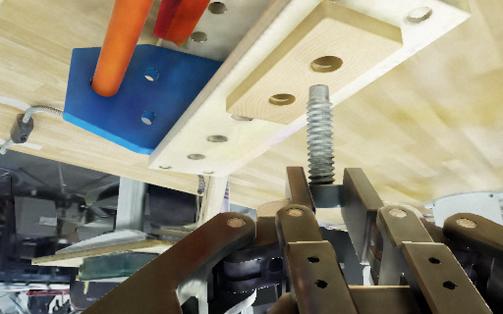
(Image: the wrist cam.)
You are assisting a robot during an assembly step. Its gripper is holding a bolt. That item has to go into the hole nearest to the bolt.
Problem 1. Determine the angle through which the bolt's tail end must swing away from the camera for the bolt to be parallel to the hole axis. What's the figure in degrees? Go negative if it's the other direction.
-15
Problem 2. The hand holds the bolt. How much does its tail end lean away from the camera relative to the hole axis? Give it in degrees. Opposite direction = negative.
15
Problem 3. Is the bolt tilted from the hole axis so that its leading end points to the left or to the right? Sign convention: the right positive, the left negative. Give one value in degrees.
3
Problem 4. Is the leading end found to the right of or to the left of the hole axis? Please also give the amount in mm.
Left, 4 mm
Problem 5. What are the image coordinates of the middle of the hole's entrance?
[326, 64]
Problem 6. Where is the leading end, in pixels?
[318, 86]
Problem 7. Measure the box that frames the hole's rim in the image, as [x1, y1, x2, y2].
[311, 56, 342, 73]
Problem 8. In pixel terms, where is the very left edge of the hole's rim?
[310, 66]
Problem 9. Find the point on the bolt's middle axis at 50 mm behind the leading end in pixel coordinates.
[322, 205]
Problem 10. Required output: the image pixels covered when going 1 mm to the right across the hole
2.4
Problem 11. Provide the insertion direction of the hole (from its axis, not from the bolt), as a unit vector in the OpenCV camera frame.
[-0.02, -0.94, 0.33]
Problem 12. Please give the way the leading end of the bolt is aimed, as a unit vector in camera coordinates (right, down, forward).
[-0.02, -1.00, 0.08]
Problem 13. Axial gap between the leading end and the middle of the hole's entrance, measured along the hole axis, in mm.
10 mm
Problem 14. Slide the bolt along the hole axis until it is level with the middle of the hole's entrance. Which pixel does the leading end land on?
[316, 65]
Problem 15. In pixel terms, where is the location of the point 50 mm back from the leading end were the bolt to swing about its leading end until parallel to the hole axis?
[328, 202]
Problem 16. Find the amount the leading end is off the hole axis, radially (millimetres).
4 mm
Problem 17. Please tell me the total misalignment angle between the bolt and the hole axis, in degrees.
15 deg
